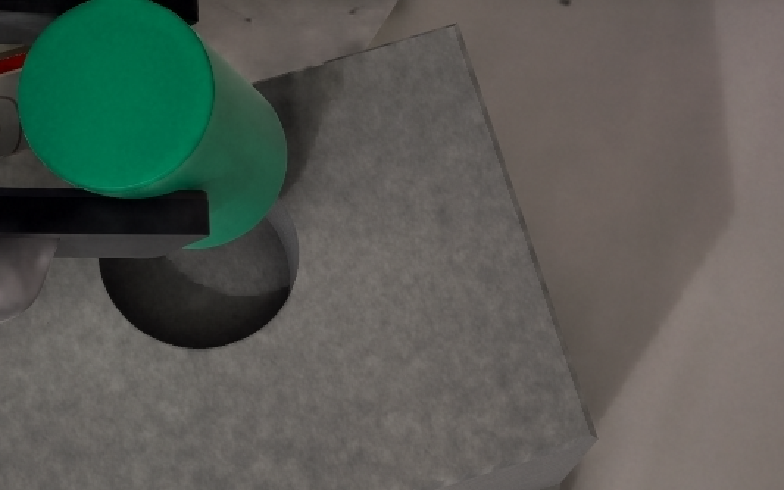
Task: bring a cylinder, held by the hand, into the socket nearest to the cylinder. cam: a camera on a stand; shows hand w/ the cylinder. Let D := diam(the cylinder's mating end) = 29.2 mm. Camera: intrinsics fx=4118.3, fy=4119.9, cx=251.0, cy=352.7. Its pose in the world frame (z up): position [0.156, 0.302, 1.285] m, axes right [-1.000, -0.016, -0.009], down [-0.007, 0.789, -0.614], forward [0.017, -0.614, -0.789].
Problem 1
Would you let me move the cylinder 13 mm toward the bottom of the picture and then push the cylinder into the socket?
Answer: No. Swing the cylinder's tail end 16 degrees to the right and 5 degrees toward the top of the picture, pivoting on its leading end. Then make that move, and guide it straight in.
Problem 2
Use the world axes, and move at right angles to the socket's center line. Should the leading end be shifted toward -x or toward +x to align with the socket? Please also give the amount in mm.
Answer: -x, 1 mm
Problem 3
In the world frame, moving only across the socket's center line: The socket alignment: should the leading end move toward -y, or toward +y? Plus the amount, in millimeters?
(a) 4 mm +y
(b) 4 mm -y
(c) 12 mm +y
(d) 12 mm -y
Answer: c
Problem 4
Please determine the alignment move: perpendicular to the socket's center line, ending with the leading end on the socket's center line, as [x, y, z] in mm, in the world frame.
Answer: [-0.8, 11.8, -6.0]
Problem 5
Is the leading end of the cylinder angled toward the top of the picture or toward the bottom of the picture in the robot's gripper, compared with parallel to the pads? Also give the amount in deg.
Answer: up, 1 degree
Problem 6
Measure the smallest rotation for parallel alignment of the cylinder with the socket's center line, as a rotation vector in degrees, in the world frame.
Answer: [5, -14, 7]
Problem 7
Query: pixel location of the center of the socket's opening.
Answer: (198, 252)
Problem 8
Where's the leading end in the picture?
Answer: (197, 159)
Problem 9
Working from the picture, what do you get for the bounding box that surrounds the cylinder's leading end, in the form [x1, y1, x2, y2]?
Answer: [108, 70, 288, 249]
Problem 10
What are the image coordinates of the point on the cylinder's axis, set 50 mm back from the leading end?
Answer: (124, 107)
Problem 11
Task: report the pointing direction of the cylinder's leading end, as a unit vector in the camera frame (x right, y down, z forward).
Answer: [0.20, 0.11, 0.97]
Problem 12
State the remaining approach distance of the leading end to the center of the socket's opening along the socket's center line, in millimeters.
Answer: Hard to tell from nearly end-on: about 0 to 15 mm. A side view would settle it.
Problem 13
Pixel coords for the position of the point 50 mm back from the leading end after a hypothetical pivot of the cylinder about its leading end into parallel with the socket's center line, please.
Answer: (217, 76)
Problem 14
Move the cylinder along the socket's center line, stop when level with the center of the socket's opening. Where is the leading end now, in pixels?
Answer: (195, 170)
